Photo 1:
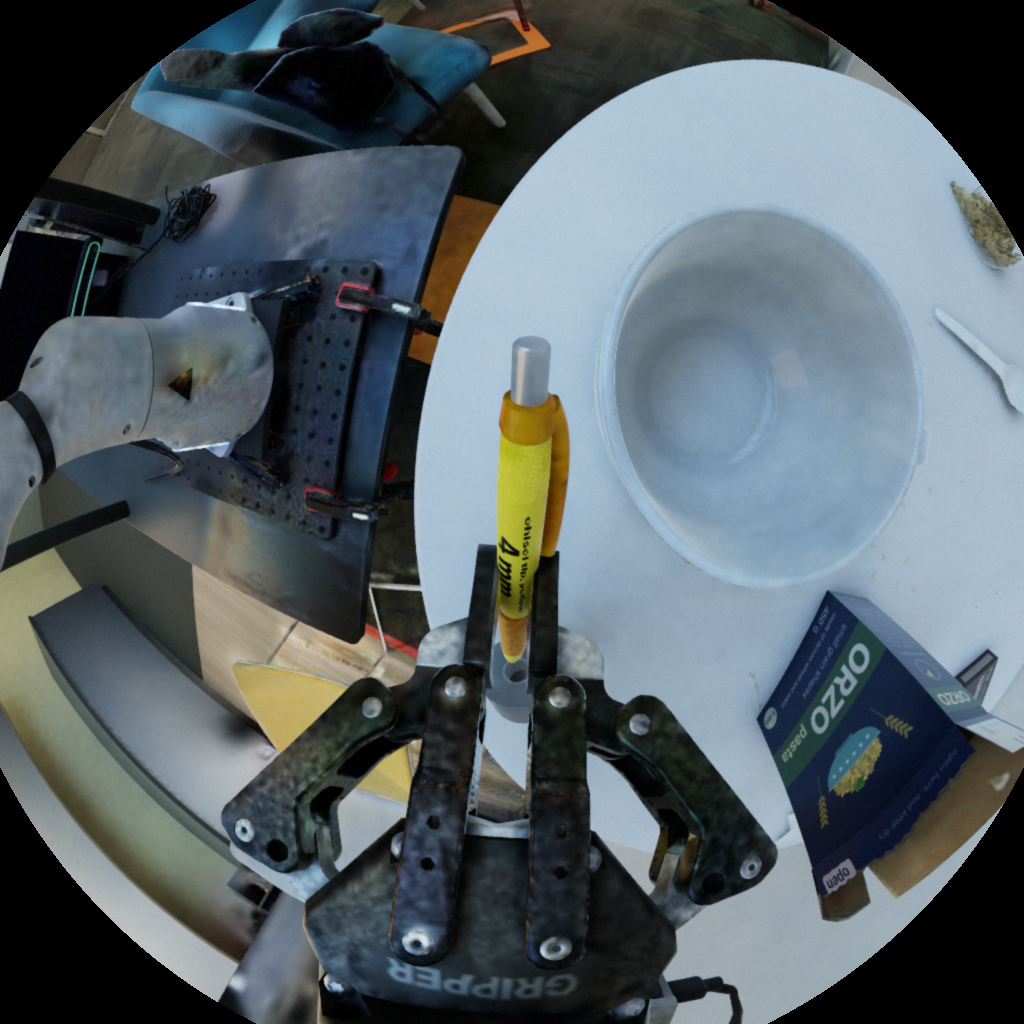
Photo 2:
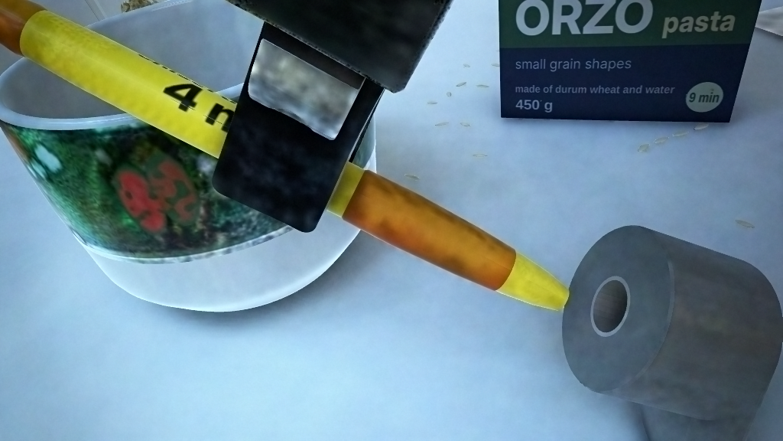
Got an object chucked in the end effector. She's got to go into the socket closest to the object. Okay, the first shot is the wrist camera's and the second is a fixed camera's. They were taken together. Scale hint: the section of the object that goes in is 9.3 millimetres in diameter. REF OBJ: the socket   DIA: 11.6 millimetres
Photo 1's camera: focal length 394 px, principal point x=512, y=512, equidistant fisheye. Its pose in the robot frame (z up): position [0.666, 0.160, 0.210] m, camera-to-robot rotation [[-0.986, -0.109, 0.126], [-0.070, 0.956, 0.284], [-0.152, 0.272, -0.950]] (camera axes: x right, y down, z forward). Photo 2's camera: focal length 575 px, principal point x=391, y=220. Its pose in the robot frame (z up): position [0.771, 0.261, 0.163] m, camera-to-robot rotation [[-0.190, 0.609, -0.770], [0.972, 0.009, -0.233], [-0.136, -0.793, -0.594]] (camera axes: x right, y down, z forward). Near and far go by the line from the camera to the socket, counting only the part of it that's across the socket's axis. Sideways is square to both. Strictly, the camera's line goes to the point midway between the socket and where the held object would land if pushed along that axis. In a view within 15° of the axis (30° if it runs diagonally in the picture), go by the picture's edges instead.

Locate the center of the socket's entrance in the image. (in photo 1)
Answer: x=517, y=670
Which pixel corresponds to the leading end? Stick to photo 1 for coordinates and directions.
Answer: x=512, y=658
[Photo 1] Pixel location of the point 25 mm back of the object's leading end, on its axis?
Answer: x=513, y=635
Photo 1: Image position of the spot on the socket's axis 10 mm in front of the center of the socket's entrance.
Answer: x=513, y=661
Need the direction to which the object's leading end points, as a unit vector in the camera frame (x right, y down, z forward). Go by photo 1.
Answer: [-0.02, 0.67, 0.74]
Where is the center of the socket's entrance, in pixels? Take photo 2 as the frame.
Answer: x=609, y=306
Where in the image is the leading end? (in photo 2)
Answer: x=564, y=300
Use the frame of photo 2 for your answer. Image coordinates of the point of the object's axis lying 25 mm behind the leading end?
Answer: x=461, y=248
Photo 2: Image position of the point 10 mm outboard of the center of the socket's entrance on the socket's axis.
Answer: x=569, y=294
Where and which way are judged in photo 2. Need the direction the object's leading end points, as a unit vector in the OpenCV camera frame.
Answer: [0.89, 0.45, 0.08]
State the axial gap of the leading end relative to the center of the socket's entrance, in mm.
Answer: 10
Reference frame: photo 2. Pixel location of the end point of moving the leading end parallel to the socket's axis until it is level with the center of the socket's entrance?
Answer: x=605, y=312
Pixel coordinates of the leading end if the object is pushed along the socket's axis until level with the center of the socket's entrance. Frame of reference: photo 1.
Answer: x=516, y=667
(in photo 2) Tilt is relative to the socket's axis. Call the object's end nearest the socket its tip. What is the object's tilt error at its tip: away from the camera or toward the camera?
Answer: The tip is off by 7° toward the camera.
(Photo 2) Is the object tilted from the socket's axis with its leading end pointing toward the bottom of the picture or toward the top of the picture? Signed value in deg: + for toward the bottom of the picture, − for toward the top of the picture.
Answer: 10
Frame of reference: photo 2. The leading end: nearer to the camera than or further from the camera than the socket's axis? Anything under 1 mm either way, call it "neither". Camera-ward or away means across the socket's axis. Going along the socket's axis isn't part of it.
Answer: neither
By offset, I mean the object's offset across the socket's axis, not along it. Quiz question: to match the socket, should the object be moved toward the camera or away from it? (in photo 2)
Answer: Toward it
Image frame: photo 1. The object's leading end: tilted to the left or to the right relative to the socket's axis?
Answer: Left
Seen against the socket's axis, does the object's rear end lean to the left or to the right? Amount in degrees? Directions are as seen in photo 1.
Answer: 9 degrees right
